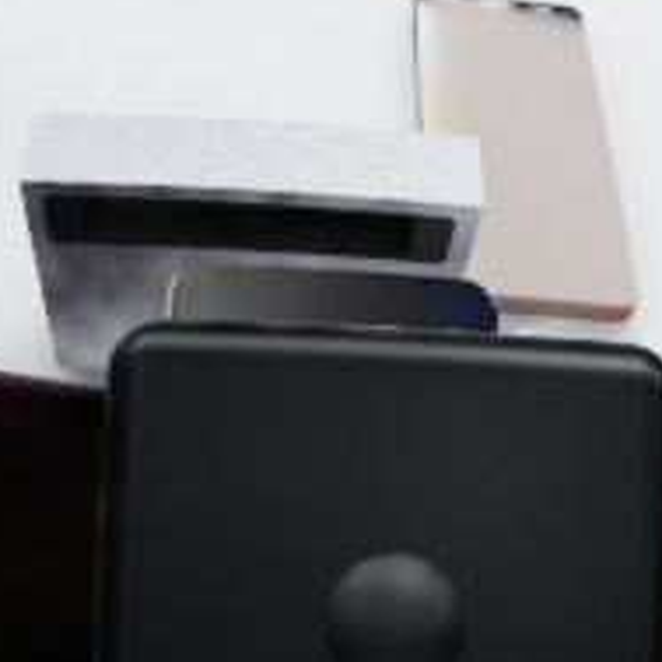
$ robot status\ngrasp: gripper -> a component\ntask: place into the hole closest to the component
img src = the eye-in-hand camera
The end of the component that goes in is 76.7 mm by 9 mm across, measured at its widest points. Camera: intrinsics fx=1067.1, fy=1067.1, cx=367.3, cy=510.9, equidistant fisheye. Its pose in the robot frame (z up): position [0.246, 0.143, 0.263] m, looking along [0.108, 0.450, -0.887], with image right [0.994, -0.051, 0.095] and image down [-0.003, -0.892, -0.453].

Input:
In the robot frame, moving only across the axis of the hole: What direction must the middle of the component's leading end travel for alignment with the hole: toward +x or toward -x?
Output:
-x
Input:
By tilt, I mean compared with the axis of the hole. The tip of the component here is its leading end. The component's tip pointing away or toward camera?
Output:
toward
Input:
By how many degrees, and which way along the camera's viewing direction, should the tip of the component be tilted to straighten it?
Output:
7° away from the camera
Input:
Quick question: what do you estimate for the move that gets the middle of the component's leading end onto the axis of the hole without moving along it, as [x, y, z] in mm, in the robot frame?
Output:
[-21.7, 1.1, -1.1]
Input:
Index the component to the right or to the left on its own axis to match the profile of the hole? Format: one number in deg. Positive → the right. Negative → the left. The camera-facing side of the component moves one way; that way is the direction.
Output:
1
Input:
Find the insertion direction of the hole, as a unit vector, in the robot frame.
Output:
[0.05, 1.00, 0.00]
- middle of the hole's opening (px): (247,227)
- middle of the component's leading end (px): (334,277)
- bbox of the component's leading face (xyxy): [181, 258, 489, 297]
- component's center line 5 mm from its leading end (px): (334,295)
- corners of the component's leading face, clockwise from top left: (181,258), (489,278), (481,297), (182,279)
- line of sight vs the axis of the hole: 48°
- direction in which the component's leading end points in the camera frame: [0.02, -0.94, 0.34]
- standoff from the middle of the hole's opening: 15.5 mm
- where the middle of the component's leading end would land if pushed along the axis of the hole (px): (336,228)
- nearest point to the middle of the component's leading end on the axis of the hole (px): (243,275)
